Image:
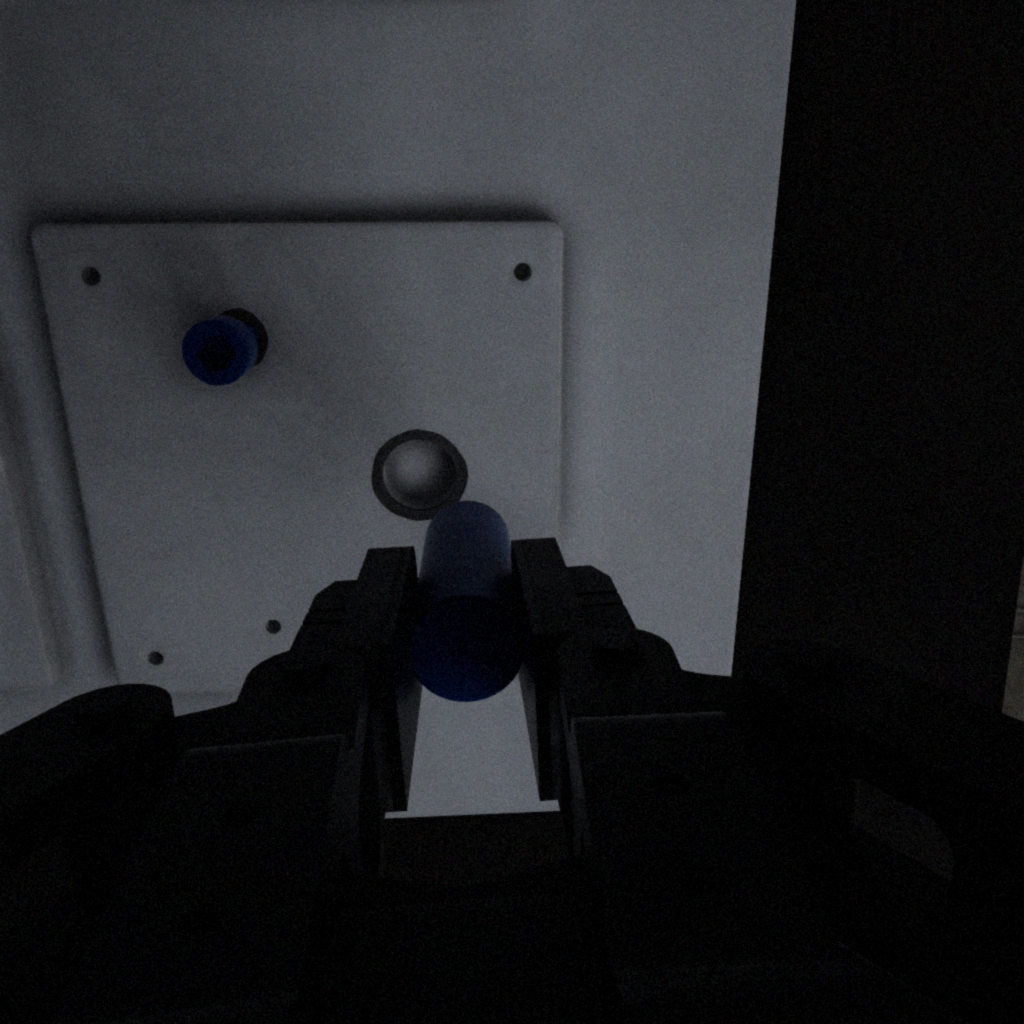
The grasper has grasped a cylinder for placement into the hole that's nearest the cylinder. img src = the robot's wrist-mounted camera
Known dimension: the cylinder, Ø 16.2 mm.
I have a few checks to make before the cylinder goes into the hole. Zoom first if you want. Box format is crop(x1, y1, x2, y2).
crop(300, 360, 680, 740)
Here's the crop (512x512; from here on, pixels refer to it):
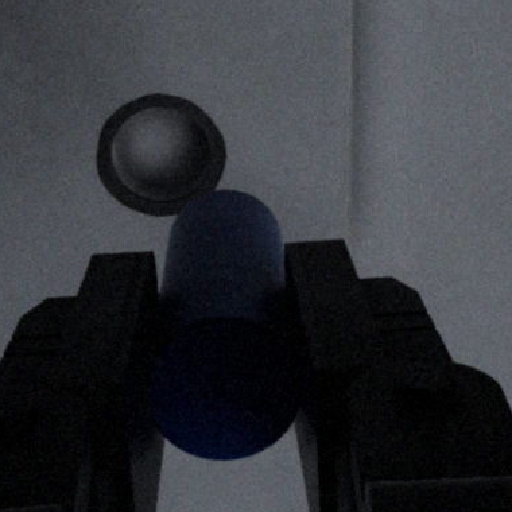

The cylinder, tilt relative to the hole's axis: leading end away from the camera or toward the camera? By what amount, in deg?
Away, 3°

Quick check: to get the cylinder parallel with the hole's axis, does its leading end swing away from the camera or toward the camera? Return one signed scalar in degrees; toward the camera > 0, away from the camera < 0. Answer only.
3

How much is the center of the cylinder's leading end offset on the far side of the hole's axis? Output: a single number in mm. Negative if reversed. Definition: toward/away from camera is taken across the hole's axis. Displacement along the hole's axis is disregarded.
1.8

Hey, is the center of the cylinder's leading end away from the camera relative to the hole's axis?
Yes

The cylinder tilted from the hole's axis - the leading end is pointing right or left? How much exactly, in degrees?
Right, 1°

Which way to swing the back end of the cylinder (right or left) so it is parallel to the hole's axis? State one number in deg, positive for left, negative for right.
-1

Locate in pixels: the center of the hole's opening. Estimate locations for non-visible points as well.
[161, 156]

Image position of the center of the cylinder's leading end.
[225, 242]

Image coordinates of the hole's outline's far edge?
[158, 203]

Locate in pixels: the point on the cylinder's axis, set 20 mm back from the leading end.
[225, 291]

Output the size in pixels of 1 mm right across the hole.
5.9

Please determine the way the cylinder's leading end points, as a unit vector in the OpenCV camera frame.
[-0.05, -0.28, 0.96]

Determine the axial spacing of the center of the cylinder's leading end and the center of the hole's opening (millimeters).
33.5 mm

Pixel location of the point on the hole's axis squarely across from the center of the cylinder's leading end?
[150, 225]

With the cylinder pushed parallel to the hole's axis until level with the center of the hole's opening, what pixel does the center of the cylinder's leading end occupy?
[224, 170]
